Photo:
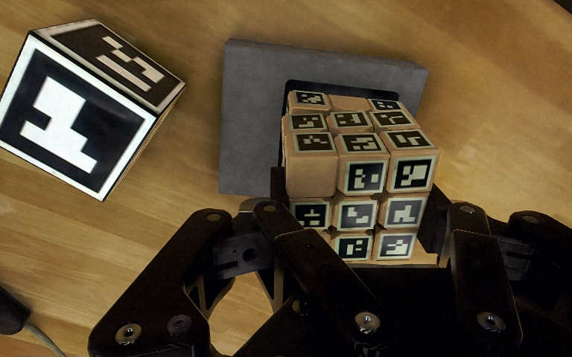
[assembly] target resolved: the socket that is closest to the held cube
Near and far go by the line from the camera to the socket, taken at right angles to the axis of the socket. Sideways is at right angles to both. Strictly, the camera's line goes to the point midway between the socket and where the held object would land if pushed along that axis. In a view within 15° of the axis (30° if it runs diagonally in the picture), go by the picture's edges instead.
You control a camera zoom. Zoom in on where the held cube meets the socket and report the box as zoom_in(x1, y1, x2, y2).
zoom_in(220, 40, 460, 280)
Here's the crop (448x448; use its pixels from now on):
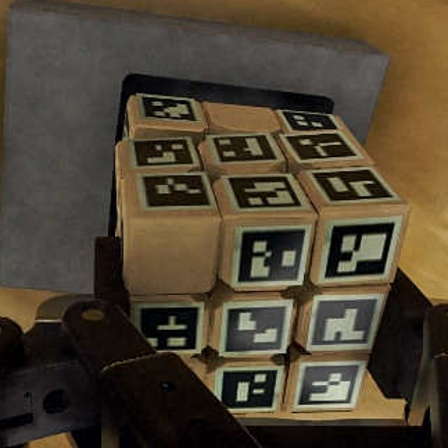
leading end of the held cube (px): (216, 196)
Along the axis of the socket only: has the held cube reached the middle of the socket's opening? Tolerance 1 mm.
no
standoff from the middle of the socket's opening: 10 mm
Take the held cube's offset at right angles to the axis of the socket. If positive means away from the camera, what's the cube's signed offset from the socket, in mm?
-1 mm
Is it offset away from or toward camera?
Toward
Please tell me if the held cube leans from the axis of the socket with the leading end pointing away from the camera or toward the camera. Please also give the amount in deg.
toward, 6°
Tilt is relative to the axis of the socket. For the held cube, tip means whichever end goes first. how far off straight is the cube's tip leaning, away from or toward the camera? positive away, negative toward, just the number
-6°
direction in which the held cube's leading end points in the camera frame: [-0.01, -0.58, 0.82]
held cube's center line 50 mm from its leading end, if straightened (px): (251, 288)
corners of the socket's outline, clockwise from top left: (123, 71), (338, 98), (286, 282), (99, 264)
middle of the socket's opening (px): (212, 186)
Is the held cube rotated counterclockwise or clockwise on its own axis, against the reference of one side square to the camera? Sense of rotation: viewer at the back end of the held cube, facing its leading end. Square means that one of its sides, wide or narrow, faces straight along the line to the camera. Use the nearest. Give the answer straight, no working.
clockwise
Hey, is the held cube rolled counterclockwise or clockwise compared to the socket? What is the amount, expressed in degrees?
counterclockwise, 1°
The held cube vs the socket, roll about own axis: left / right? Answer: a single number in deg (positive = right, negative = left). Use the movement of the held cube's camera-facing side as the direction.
-1
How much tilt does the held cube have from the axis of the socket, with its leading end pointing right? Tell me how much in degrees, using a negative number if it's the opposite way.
3
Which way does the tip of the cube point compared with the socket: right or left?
Right
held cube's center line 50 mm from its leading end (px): (245, 309)
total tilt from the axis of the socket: 6°
